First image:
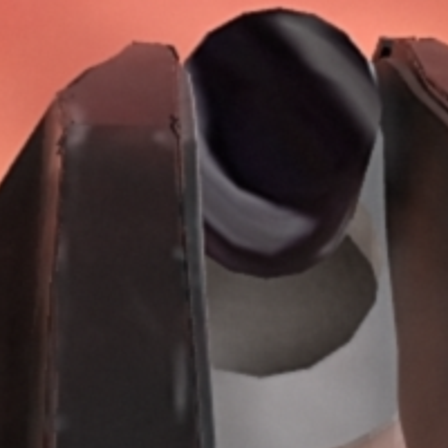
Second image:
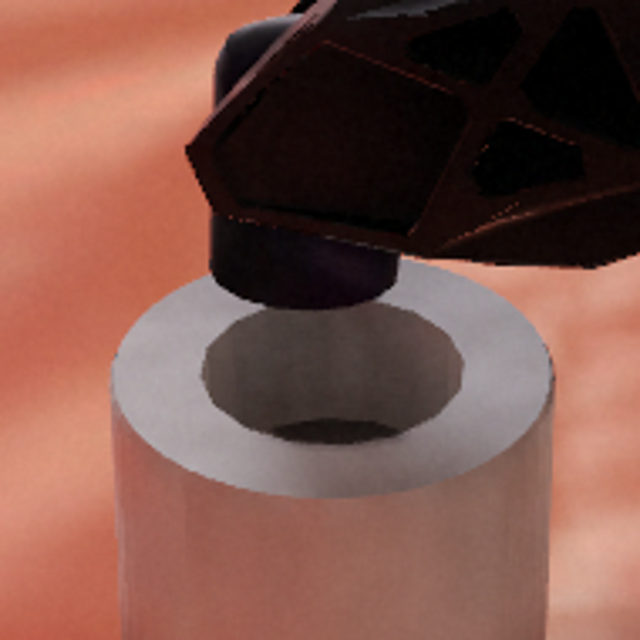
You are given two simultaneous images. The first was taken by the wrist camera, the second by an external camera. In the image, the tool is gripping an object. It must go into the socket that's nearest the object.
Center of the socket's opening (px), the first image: x=260, y=259
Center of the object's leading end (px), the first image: x=265, y=193
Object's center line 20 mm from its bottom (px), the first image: x=281, y=78
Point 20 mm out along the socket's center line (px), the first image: x=239, y=161
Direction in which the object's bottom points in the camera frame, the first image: [0.05, 0.49, 0.87]
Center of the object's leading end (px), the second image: x=304, y=269
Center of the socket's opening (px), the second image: x=332, y=368
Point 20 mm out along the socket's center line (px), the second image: x=331, y=148
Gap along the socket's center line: 8.1 mm
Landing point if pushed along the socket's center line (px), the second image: x=305, y=356
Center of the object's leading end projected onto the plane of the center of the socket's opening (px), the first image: x=271, y=231
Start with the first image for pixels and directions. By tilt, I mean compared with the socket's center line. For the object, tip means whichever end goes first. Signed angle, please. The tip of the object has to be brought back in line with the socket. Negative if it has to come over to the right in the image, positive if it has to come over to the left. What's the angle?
-7.3°
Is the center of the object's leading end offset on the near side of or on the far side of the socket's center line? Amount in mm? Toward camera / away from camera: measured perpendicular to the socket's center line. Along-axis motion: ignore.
Far side, 2.4 mm
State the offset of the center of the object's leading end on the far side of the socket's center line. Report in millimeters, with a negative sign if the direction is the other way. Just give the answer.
2.4
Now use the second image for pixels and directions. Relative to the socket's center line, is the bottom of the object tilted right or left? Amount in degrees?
Left, 2.4°
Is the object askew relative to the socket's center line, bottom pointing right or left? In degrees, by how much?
Left, 2.4°
